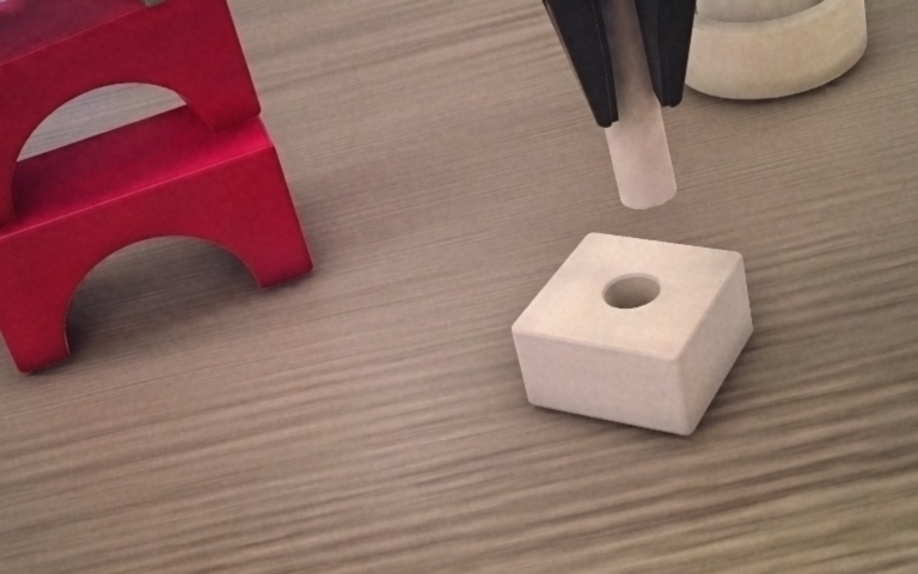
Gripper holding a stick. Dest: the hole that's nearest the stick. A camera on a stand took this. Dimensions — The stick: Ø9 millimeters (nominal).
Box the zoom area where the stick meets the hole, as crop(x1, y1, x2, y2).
crop(490, 20, 900, 430)
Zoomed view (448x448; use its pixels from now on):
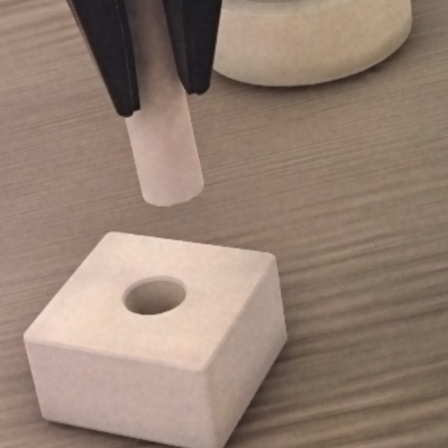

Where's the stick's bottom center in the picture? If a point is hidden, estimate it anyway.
(173, 192)

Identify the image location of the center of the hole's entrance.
(154, 293)

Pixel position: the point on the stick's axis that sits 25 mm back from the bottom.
(139, 34)

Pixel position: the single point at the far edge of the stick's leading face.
(171, 179)

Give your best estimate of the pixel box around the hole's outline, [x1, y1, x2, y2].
[123, 274, 185, 312]

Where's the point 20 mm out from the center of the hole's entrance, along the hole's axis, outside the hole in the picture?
(133, 182)

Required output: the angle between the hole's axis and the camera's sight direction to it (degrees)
55°

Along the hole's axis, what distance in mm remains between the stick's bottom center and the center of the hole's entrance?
16.6 mm

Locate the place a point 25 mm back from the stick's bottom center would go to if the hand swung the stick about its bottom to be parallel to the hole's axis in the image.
(147, 40)

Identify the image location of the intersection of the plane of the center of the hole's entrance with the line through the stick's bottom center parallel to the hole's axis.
(190, 284)

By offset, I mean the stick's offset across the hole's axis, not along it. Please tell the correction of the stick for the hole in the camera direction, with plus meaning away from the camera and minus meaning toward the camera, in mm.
-0.7 mm

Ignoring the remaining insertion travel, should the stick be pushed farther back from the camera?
No.

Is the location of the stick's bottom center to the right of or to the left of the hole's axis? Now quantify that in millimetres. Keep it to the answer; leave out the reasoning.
Right, 5.5 mm

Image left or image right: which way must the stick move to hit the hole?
Image left

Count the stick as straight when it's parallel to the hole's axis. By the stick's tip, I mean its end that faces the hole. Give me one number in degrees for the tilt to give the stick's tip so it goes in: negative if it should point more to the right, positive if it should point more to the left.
+2°

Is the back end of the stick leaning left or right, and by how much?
Left, 2°

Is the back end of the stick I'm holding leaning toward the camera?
No.

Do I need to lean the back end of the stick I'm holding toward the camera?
Yes.
